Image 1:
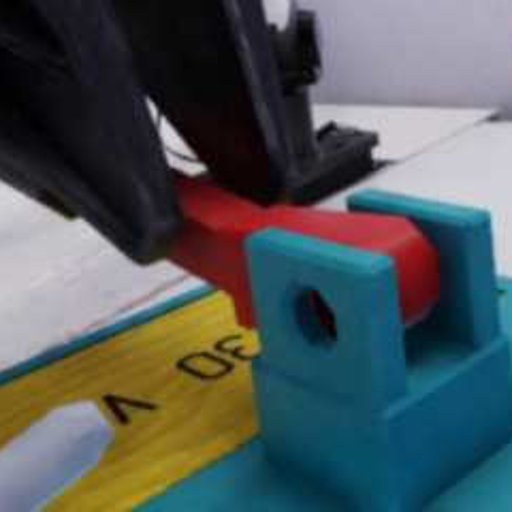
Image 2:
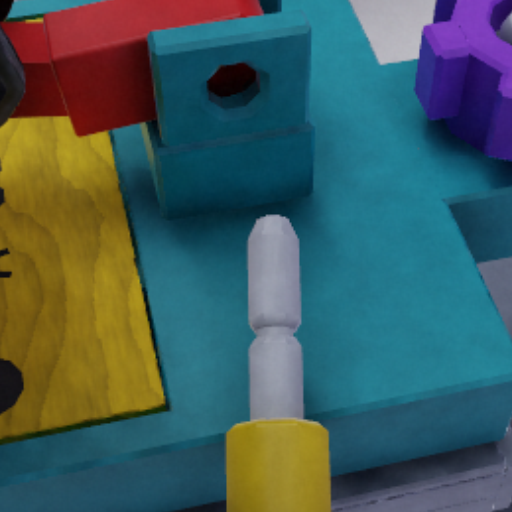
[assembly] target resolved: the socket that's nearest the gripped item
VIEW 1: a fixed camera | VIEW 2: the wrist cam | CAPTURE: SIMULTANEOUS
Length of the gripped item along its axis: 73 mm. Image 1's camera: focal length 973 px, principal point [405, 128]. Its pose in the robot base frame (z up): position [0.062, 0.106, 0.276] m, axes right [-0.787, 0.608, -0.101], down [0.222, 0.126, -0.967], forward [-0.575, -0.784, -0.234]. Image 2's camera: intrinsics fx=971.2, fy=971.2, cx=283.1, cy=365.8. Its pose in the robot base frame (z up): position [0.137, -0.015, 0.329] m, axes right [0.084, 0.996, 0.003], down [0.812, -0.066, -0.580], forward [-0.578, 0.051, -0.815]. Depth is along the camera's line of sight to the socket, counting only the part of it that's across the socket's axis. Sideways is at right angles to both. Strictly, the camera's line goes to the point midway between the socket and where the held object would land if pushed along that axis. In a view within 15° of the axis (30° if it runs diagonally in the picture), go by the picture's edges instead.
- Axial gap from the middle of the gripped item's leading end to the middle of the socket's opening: 33.1 mm
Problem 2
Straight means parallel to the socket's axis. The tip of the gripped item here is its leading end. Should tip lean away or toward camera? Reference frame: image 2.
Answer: away
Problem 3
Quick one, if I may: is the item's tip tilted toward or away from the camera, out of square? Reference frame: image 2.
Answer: Toward
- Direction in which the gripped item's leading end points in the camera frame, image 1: [0.73, -0.54, 0.41]
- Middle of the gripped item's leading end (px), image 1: [102, 415]
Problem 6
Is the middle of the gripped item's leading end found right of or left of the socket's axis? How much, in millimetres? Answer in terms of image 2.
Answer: Left, 0.5 mm
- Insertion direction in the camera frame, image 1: [0.69, -0.24, 0.68]
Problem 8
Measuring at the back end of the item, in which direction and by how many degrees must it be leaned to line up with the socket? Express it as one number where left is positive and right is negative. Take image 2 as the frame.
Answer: -14.7°
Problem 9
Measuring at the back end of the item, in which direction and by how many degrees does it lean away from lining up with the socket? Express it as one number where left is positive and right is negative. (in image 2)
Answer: +14.7°
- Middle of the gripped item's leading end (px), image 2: [272, 220]
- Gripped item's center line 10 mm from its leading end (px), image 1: [30, 470]
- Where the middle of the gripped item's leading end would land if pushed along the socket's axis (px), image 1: [305, 315]
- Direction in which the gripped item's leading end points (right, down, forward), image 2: [-0.02, -0.97, 0.25]
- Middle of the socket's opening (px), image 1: [308, 321]
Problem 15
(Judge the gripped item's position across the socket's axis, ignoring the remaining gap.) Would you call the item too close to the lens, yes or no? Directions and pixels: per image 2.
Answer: Yes
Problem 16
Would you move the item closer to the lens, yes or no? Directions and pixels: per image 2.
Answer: No
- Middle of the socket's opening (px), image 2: [235, 91]
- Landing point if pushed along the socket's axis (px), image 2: [232, 87]
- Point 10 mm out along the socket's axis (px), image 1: [254, 348]
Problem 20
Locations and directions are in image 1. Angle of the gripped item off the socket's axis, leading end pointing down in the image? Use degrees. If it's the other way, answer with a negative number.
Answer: -12.3
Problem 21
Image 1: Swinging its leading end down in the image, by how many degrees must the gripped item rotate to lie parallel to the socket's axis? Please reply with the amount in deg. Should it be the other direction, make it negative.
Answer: 12.3
